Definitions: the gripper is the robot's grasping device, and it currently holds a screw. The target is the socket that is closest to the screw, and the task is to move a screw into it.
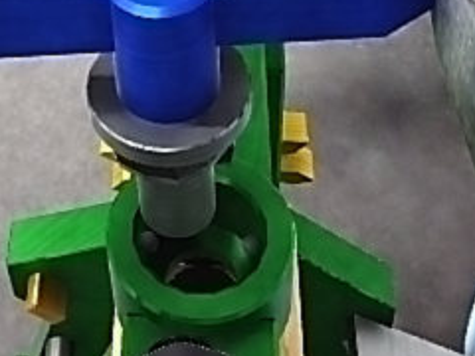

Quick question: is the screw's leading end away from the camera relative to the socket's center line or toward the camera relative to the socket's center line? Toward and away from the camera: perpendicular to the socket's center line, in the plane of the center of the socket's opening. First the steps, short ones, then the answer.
Leading end at [178, 210], socket at [199, 230]
Gap along the axis ≈ 1.3 mm
Pushed straight in, it lands at [178, 215]
Its miss has a component of 16.0 px away from the camera
Scale that way ≈ 5.71 px/mm
Offset = 16.0 / 5.71 = 2.8 mm
=> away
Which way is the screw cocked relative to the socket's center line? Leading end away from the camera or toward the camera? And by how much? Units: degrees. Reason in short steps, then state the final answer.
If it were straight, the screw would be seen about 30° from end-on
It's seen about 36° from end-on
Its back end leans 36 - 30 = 6° away from the camera, so its leading end points toward the camera
=> toward, 6°
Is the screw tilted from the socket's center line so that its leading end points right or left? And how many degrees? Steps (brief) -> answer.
Leading end at [178, 210]
30 mm back along its center line: [168, 84]
If it were straight, that would be at [172, 99]
The difference has a component of 3.7 px left
At about 6.95 px/mm, that's 3.7 / 6.95 = 0.5 mm
Its back end leans asin(0.5 / 30) = 1° that way, so its leading end points right
=> right, 1°
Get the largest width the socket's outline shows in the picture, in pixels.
127 px
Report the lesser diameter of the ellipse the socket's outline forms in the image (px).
114 px
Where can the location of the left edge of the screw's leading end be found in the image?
[140, 211]
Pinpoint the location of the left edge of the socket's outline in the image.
[135, 231]
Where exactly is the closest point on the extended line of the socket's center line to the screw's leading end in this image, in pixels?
[199, 226]
